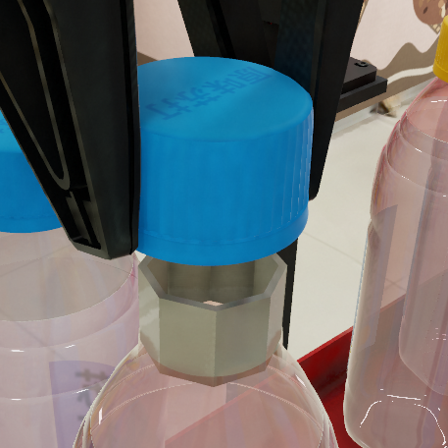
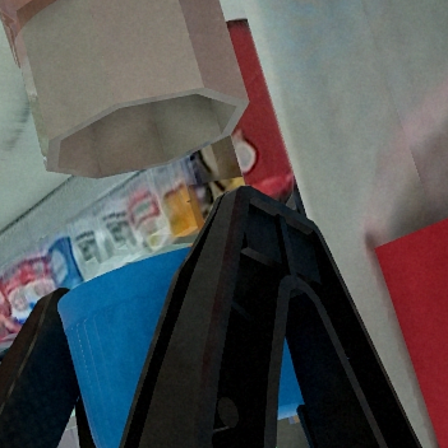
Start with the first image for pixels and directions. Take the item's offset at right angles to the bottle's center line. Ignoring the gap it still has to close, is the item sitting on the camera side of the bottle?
Yes

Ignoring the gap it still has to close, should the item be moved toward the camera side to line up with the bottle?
No

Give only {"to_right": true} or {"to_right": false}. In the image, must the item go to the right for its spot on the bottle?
{"to_right": true}

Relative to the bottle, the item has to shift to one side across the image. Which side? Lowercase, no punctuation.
right
